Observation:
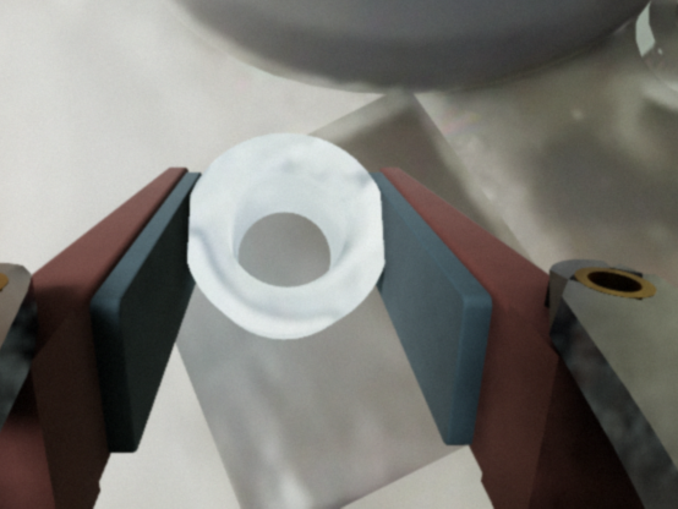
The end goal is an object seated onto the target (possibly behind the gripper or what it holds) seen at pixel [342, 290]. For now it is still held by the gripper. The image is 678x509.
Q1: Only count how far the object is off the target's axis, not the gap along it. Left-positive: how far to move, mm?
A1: -13 mm
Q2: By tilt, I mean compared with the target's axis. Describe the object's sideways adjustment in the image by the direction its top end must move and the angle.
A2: Left, 11°
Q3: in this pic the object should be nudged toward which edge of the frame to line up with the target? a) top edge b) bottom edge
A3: b
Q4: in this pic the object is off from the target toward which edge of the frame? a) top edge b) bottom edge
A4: a
